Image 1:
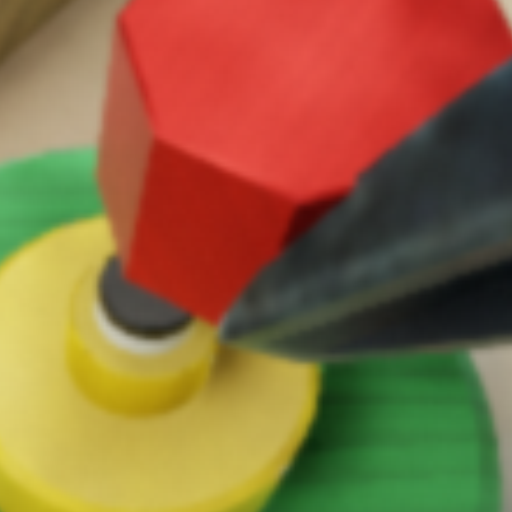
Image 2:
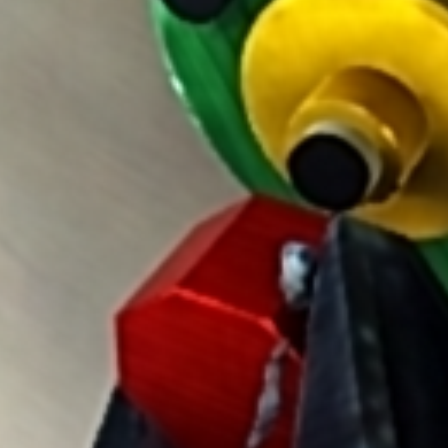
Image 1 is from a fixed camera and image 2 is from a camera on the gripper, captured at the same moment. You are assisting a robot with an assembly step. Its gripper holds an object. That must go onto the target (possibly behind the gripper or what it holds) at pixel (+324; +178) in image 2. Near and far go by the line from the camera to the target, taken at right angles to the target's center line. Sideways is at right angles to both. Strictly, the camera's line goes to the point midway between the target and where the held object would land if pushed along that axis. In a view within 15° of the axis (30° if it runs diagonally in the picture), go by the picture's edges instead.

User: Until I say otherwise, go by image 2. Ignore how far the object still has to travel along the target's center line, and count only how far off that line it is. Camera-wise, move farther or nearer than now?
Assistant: Nearer
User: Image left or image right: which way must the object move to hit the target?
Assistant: Image left
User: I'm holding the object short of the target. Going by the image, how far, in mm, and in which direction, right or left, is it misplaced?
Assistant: 4.6 mm, right
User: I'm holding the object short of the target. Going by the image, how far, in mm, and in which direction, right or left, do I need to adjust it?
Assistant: 4.6 mm, left
